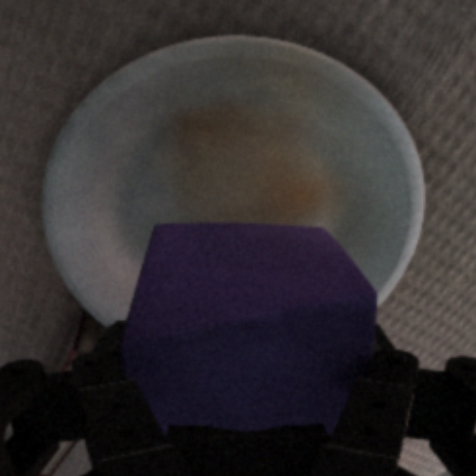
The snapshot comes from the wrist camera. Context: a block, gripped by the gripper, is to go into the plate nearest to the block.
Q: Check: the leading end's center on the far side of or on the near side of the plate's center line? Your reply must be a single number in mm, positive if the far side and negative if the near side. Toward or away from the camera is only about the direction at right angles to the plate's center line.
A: 10

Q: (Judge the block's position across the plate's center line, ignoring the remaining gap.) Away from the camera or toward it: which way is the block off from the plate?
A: away

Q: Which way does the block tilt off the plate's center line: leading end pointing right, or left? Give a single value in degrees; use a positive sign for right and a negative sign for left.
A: 1

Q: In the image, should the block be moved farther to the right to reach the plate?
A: No

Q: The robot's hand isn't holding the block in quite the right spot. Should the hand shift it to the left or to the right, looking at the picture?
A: It should shift it to the left.

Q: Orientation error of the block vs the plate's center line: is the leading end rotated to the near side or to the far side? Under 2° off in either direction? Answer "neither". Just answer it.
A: far side

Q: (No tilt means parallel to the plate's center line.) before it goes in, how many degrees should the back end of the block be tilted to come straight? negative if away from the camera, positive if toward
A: -6°

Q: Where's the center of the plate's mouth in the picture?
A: [230, 238]

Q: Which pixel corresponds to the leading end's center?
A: [236, 299]

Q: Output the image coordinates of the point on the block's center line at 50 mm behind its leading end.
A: [240, 389]

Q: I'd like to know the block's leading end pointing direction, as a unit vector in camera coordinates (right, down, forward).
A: [0.01, -0.52, 0.85]

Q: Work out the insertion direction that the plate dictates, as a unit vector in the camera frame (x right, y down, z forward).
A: [-0.01, -0.61, 0.79]

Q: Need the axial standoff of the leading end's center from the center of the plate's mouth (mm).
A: 29 mm

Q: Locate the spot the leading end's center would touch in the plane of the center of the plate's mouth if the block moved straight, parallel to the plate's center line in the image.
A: [234, 257]

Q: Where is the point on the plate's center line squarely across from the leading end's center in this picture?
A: [232, 280]
